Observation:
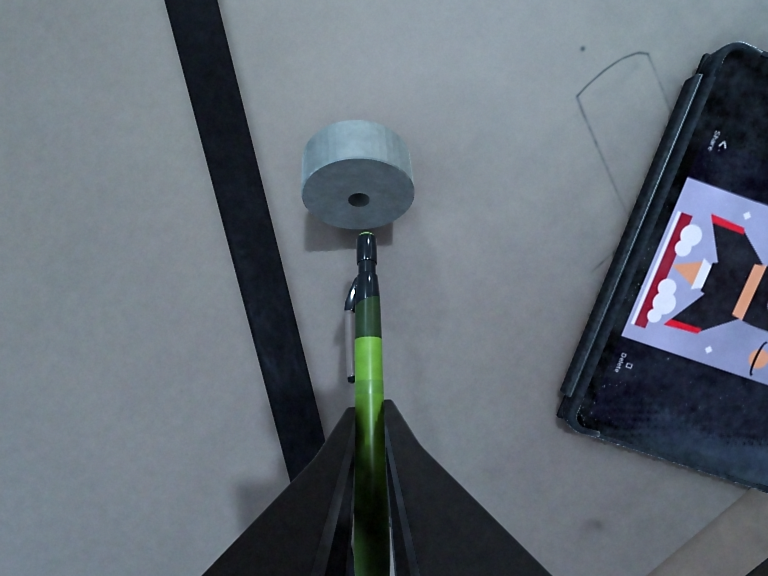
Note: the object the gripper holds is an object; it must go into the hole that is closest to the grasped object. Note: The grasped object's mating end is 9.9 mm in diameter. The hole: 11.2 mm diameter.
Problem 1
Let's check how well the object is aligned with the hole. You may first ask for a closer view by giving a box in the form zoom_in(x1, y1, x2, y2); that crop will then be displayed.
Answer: zoom_in(290, 140, 450, 300)
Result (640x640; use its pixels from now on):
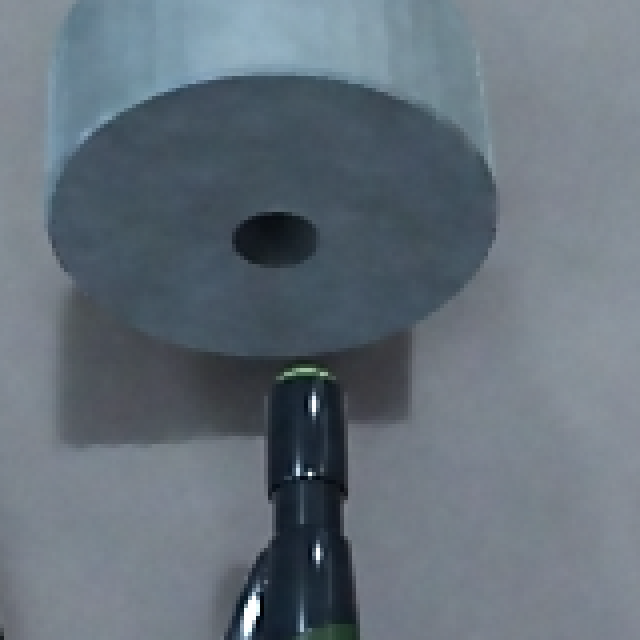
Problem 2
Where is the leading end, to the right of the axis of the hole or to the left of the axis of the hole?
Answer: right
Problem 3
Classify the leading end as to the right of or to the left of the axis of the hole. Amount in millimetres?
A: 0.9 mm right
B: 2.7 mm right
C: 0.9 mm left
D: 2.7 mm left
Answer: B
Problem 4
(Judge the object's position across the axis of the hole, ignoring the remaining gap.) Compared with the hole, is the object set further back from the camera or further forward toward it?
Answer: Further back
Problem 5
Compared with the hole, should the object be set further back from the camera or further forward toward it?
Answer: Further forward
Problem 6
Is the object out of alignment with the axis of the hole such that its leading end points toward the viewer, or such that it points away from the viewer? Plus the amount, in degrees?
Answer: away, 4 deg
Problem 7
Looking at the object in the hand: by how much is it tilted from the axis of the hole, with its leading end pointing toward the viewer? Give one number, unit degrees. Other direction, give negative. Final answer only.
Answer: -4
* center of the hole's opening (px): (276, 240)
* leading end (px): (305, 383)
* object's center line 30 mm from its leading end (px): (309, 606)
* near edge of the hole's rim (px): (274, 212)
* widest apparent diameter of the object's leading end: 66 px
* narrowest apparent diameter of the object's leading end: 38 px
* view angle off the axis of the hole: 53 deg
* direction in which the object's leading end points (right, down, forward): [-0.04, -0.91, 0.41]
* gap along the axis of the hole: 19.4 mm
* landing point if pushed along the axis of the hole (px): (298, 250)
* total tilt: 5 deg
